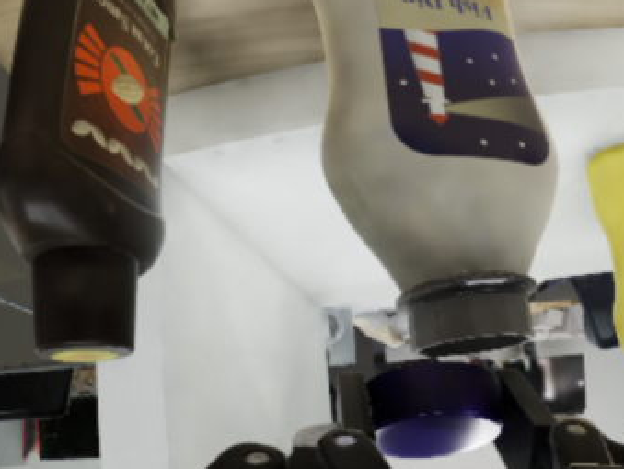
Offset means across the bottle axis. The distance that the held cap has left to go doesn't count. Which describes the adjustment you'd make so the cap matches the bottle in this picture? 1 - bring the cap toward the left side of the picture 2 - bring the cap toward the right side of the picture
2
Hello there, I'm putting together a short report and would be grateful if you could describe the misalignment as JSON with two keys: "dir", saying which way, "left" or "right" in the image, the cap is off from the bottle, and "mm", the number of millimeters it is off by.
{"dir": "left", "mm": 14}
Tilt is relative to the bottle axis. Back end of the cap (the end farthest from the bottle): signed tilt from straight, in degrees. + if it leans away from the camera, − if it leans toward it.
-19°
